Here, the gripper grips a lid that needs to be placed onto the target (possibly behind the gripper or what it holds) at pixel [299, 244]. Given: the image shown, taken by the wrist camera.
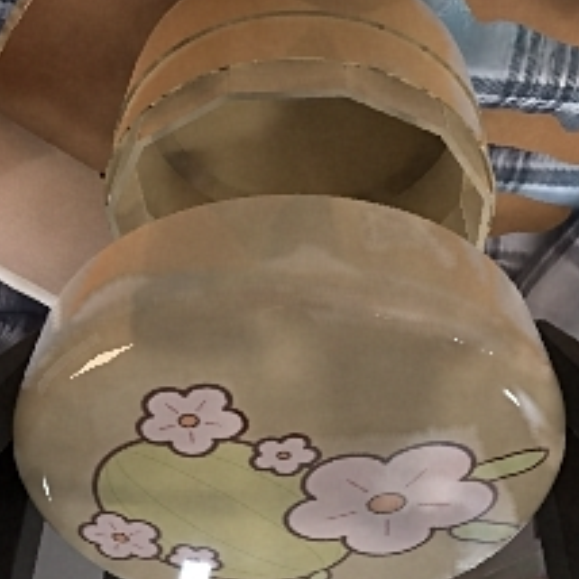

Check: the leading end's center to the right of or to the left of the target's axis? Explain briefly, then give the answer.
Leading end at (289, 406), target at (299, 244)
Gap along the axis ≈ 32.2 mm
Pushed straight on, it lands at (292, 246)
Its miss has a component of 6.6 px left
Scale that way ≈ 5.67 px/mm
Offset = 6.6 / 5.67 = 1.2 mm
Answer: left

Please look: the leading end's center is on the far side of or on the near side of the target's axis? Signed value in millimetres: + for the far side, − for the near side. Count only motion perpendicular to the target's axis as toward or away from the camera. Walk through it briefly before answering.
Leading end at (289, 406), target at (299, 244)
Gap along the axis ≈ 32.2 mm
Pushed straight on, it lands at (292, 246)
Its miss has a component of 2.7 px to the far side
Scale that way ≈ 3.69 px/mm
Offset = 2.7 / 3.69 = 0.7 mm
Answer: 0.7

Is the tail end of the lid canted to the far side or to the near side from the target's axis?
near side

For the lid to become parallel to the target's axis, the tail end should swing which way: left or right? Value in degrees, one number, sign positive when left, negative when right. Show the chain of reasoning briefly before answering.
Leading end at (289, 406)
20 mm back along its center line: (289, 516)
If it were straight, that would be at (285, 531)
The difference has a component of 3.9 px right
At about 7.72 px/mm, that's 3.9 / 7.72 = 0.5 mm
Its tail end leans asin(0.5 / 20) = 1° that way, so its leading end points left
Answer: 1

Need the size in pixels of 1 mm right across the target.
5.7

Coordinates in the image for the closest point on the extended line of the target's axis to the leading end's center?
(297, 404)

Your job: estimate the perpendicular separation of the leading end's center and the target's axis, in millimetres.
1.4 mm
